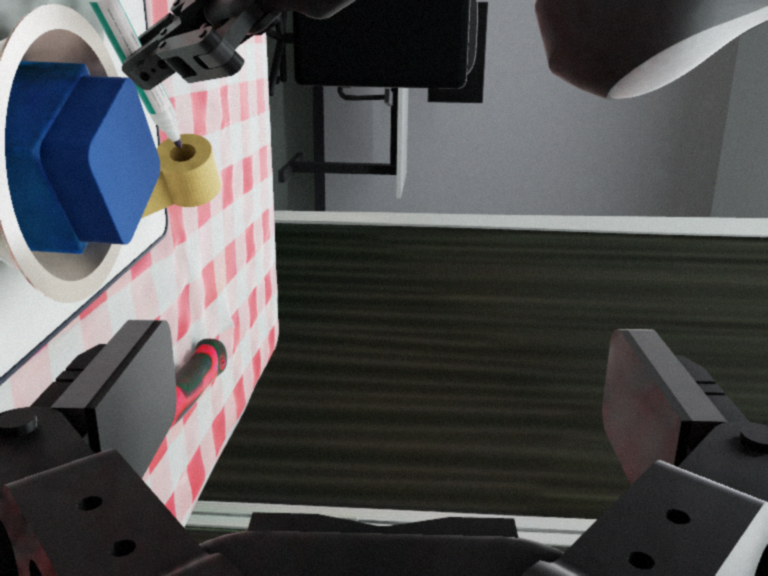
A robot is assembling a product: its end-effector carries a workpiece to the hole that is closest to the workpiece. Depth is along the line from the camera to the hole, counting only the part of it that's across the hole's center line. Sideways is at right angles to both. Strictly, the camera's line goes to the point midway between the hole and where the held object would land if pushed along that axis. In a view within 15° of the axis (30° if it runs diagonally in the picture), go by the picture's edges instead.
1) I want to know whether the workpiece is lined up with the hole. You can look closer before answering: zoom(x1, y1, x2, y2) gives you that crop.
zoom(110, 60, 220, 170)
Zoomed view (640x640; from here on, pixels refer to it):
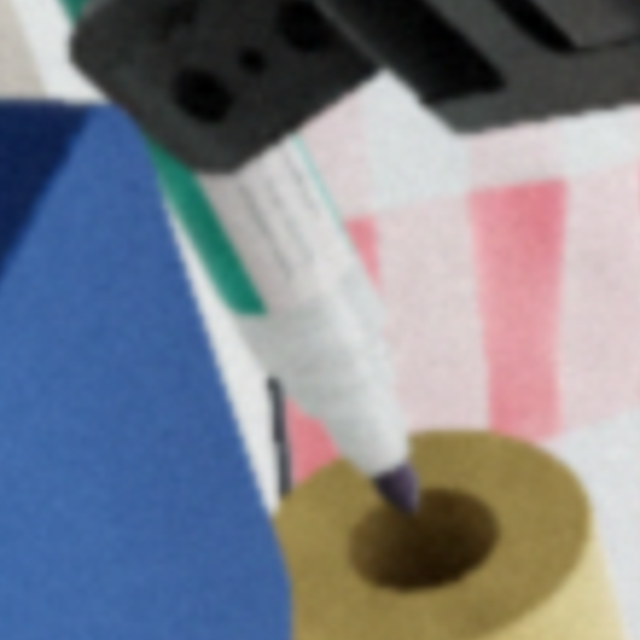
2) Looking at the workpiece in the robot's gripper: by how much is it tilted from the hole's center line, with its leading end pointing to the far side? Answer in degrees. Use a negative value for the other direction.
-5
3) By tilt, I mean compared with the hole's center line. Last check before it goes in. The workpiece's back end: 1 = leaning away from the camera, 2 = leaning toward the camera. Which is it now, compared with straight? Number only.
1
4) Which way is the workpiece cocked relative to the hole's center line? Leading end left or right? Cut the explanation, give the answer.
Right
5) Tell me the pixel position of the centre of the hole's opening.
[423, 539]
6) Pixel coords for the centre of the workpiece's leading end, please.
[412, 511]
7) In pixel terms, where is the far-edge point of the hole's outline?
[408, 492]
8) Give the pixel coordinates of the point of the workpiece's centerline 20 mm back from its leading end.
[343, 381]
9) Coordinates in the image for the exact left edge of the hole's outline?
[347, 559]
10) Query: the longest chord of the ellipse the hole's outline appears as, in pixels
155 px
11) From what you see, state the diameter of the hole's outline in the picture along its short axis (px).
99 px
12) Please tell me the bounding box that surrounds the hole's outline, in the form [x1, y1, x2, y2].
[346, 488, 499, 591]
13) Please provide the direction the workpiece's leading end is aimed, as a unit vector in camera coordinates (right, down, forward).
[0.20, 0.62, 0.76]
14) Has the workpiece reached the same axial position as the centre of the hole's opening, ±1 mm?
No
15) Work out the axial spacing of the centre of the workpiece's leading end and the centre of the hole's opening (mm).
5 mm
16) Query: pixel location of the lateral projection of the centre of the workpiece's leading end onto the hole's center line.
[413, 509]
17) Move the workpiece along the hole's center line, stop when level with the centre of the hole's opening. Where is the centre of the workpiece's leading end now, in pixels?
[421, 541]
